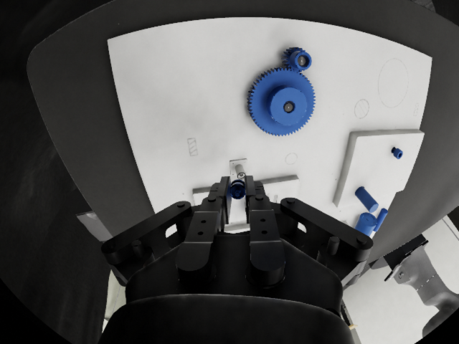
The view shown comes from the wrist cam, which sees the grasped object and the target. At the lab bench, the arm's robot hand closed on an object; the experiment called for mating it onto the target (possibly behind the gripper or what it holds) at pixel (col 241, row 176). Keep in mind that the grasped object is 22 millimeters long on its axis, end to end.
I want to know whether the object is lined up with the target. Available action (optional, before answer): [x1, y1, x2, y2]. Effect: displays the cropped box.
[180, 150, 280, 250]
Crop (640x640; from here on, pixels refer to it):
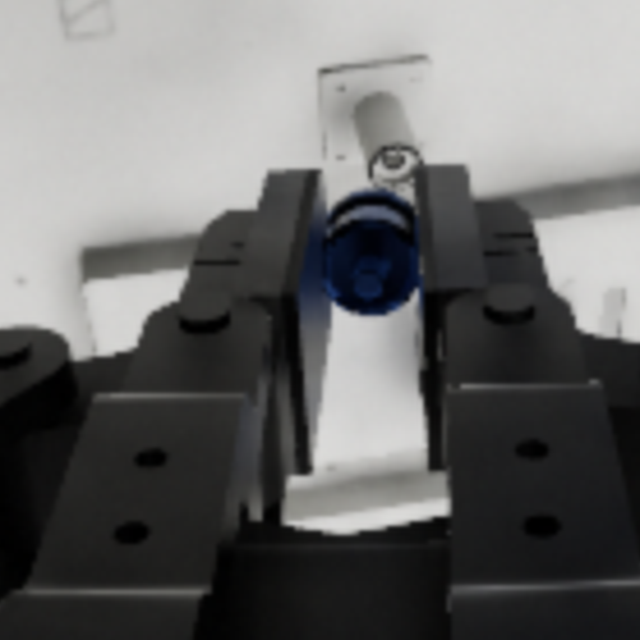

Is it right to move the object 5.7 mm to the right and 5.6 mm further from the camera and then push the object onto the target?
Not yet. Swing the object's back end 5° to the right and 25° further from the camera, pivoting on its leading end. Then make that move, and guide it straight on.

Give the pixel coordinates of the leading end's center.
[373, 237]

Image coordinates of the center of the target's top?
[396, 169]

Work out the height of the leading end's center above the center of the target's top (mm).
21.1

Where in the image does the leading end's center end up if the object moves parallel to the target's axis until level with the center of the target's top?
[349, 150]

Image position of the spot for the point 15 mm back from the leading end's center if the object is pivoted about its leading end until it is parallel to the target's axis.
[393, 311]
